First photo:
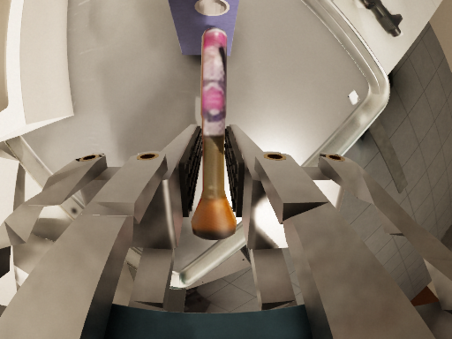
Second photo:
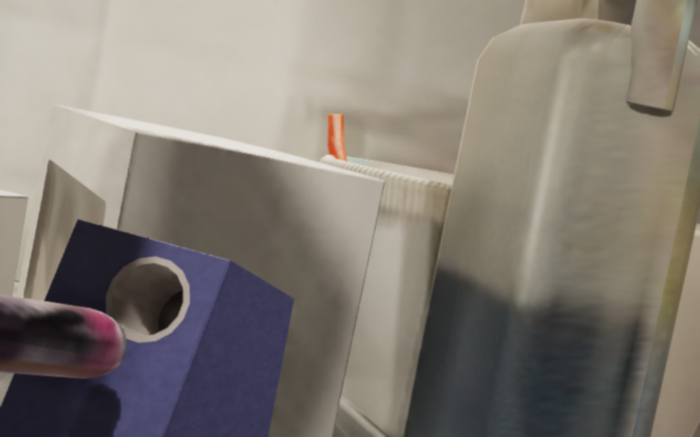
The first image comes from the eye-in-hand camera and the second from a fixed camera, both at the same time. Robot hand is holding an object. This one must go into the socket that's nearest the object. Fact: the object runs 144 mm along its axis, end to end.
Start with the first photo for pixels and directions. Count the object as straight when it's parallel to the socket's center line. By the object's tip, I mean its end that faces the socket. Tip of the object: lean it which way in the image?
Right
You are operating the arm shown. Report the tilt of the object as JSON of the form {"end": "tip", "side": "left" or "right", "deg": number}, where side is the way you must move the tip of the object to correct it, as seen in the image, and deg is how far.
{"end": "tip", "side": "right", "deg": 2}
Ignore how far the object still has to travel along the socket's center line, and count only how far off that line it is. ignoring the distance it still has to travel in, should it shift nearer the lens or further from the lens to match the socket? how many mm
nearer the lens, 12.7 mm
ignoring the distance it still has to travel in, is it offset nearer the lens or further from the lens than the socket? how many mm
further from the lens, 12.7 mm
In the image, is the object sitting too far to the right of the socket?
Yes
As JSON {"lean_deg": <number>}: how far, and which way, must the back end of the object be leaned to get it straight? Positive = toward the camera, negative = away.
{"lean_deg": 10}
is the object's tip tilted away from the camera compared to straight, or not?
no
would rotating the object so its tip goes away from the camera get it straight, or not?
yes
